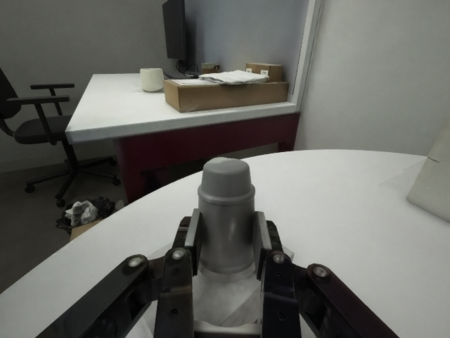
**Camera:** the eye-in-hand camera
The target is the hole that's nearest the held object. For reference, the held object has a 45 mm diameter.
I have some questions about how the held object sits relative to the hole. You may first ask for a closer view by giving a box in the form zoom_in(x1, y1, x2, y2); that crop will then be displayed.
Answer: zoom_in(80, 108, 310, 338)
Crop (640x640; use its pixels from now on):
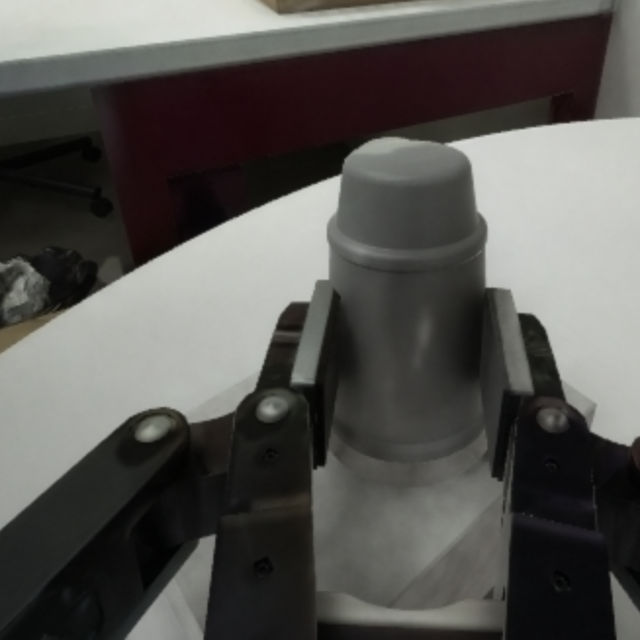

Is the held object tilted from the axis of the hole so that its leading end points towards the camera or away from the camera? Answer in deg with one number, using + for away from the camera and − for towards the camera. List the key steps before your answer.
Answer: If it were straight, the held object would be seen about 40° from end-on
It's seen about 49° from end-on
Its upper end leans 49 - 40 = 9° away from the camera, so its leading end points towards the camera
Answer: -9

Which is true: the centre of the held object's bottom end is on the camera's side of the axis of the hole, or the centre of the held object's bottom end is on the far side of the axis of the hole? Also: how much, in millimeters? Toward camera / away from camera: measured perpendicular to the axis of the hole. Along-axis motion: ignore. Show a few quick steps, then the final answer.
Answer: Leading end at [407, 399], hole at [407, 401]
Gap along the axis ≈ 5.5 mm
Pushed straight in, it lands at [406, 414]
Its miss has a component of 12.7 px towards the camera
Scale that way ≈ 3.05 px/mm
Offset = 12.7 / 3.05 = 4.2 mm
Answer: Camera's side, 4.2 mm
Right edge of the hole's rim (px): [497, 404]
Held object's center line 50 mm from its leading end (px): [409, 228]
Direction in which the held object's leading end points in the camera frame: [-0.01, 0.94, 0.33]
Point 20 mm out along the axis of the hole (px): [408, 348]
